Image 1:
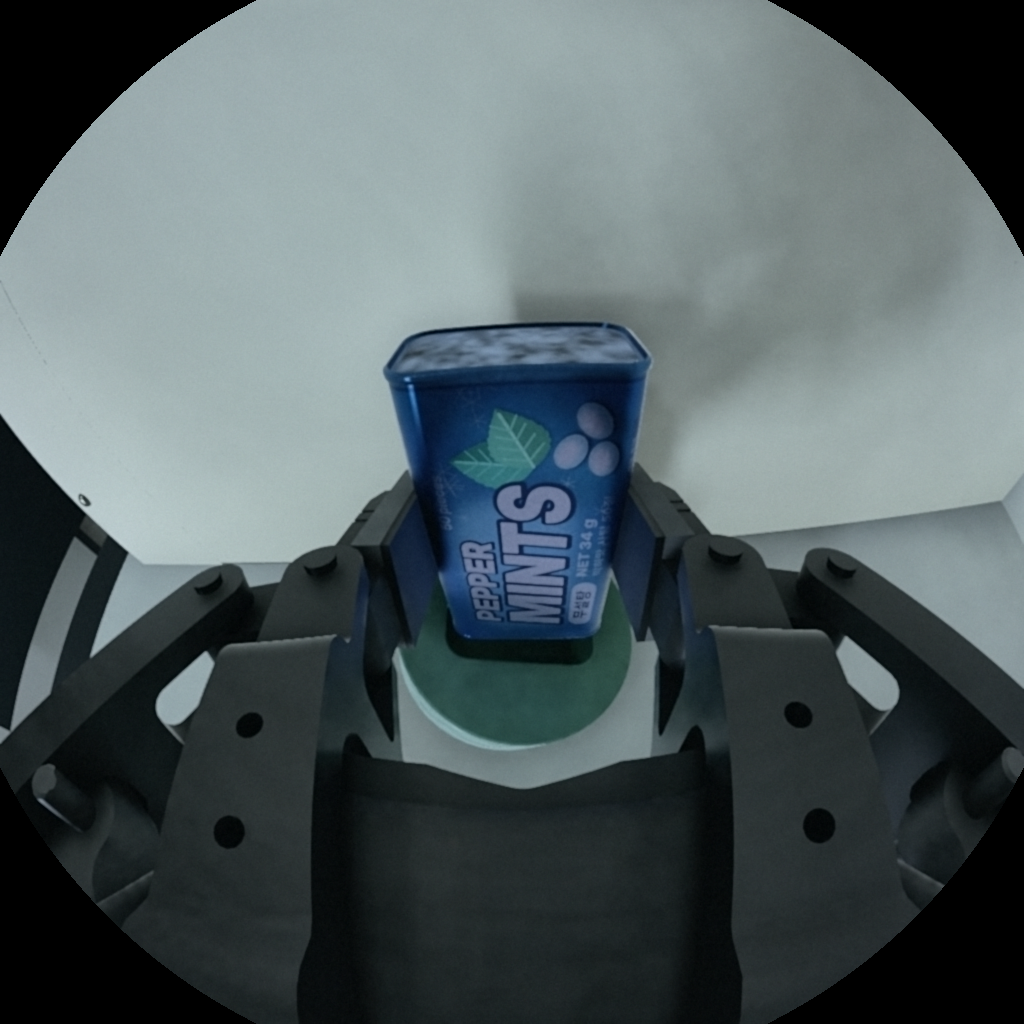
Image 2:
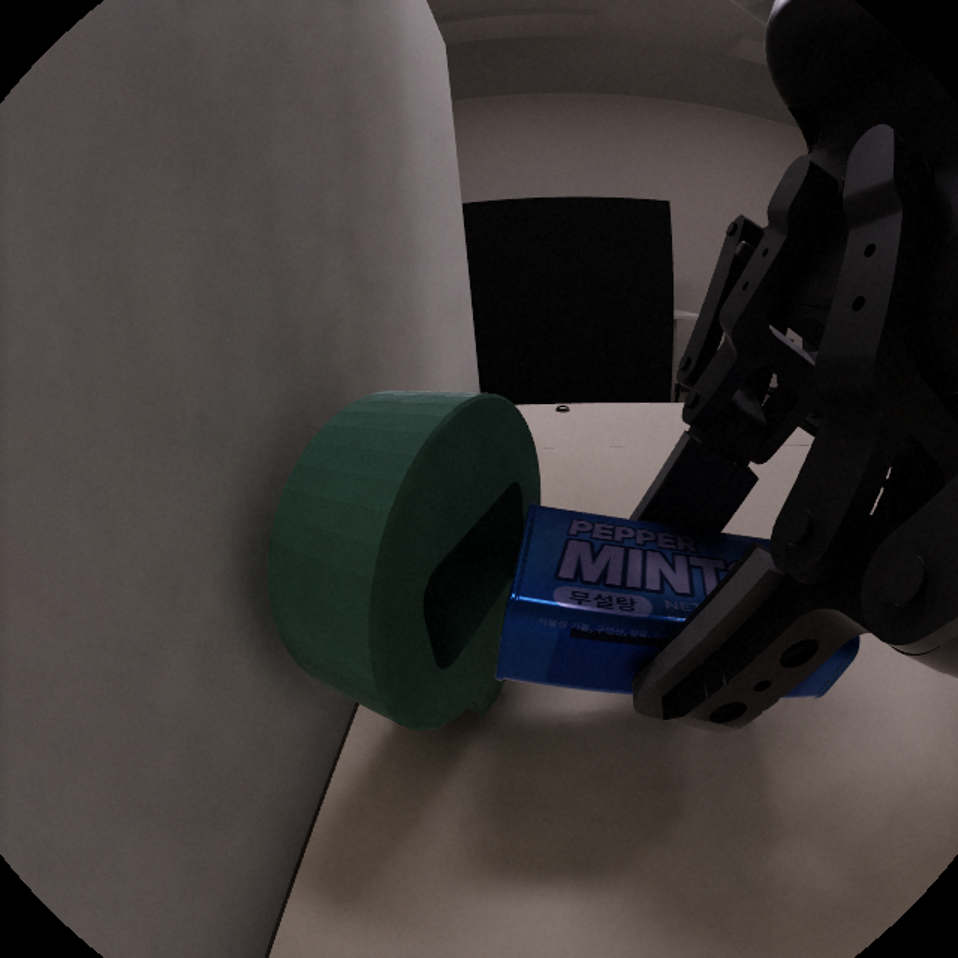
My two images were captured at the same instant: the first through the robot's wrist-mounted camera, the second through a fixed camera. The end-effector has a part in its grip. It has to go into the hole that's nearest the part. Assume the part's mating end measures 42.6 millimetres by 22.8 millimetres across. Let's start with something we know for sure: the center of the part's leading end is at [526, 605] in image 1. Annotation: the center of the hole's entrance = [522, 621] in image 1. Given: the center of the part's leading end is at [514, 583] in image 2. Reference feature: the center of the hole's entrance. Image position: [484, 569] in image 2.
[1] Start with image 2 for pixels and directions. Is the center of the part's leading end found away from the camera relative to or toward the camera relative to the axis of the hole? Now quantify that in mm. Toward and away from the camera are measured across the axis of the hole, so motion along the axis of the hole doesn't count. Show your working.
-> Image 2: leading end at [514, 583], hole at [484, 569]
Image 1: leading end at [526, 605], hole at [522, 621]
Let g be the gap along the axis, d the offset away from image 2's camera, and s the offset downward in image 2
s ≈ 1.5 mm
In image 2 it looks 7.0 mm out along the axis: 0.92 g + 0.39 d = 7.0
In image 1 it looks -1.5 mm across the axis (right is positive): -0.98 d + 0.19 s = -1.5
Solving: g = 6.8 mm, d = 1.8 mm
=> away, 1.8 mm

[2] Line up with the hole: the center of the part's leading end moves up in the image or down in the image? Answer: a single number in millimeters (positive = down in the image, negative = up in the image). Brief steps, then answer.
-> Leading end at [514, 583], hole at [484, 569]
Gap along the axis ≈ 6.8 mm
Pushed straight in, it lands at [486, 576]
Its miss has a component of 6.5 px down in the image
Scale that way ≈ 4.45 px/mm
Offset = 6.5 / 4.45 = 1.5 mm
=> -1.5

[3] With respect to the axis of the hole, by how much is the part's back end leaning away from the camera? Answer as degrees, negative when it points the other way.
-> 16

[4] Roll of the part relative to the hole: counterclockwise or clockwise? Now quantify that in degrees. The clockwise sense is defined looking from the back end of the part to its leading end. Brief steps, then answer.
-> Across its leading end, its midline runs from [508, 618] to [520, 541]
Matched to the hole, that would run from [508, 618] to [520, 542]
So it's rolled about 1° clockwise
=> clockwise, 1°

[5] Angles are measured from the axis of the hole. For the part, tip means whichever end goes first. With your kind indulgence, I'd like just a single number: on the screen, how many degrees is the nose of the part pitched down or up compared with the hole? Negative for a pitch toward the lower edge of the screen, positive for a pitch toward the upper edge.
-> -3°
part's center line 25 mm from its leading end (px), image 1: [526, 551]
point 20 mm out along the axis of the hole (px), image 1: [540, 594]
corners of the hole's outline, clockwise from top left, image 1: [450, 575], [588, 589], [594, 665], [443, 655]
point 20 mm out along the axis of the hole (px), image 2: [572, 589]
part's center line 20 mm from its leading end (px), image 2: [603, 597]
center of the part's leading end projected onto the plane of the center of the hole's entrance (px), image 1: [520, 614]

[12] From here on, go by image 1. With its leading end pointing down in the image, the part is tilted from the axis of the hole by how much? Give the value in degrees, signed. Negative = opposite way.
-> 9

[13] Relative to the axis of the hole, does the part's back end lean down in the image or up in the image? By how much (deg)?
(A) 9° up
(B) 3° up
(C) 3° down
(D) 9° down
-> A
